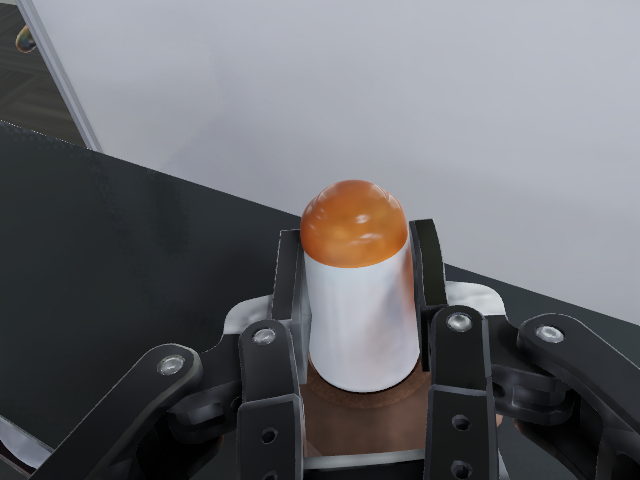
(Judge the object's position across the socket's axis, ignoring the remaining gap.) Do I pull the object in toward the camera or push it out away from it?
Push it out away from the camera, 7.4 mm.
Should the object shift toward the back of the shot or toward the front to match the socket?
Toward the back
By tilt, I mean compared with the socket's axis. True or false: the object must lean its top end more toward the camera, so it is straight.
True
